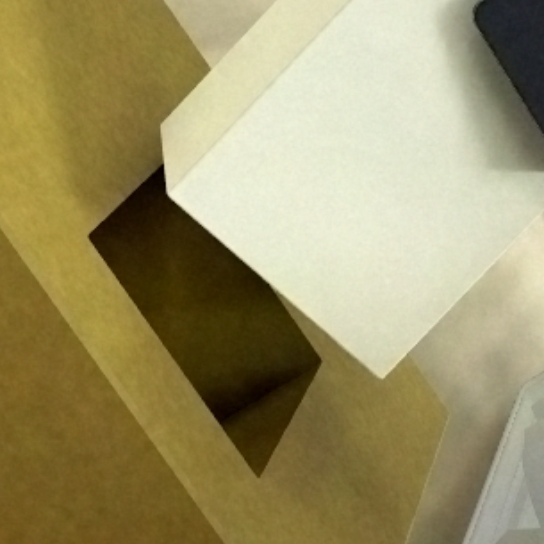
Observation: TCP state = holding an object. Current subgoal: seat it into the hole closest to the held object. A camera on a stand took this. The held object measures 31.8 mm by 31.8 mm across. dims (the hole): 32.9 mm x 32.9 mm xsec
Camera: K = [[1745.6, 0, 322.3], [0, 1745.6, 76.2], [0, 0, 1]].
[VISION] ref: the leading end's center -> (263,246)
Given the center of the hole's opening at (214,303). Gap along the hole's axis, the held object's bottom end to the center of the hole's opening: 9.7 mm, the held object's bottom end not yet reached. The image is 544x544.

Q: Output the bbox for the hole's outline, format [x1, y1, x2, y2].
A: [86, 150, 322, 479]
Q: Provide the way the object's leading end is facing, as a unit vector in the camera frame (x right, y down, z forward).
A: [-0.68, 0.73, 0.07]
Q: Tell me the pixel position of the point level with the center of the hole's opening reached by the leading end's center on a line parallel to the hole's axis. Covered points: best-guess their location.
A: (198,286)
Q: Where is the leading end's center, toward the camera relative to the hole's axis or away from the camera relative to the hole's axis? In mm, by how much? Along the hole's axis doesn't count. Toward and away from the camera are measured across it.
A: Toward, 1 mm
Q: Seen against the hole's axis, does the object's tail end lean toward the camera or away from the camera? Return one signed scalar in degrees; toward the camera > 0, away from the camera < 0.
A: -13
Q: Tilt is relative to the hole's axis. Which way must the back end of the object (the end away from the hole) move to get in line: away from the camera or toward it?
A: Toward it
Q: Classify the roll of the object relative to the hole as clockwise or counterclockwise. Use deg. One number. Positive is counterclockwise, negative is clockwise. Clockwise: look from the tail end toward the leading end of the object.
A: 11
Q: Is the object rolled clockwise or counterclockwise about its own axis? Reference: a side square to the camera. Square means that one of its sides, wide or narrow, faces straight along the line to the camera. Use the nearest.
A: Counterclockwise
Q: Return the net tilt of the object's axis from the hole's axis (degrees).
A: 20 deg
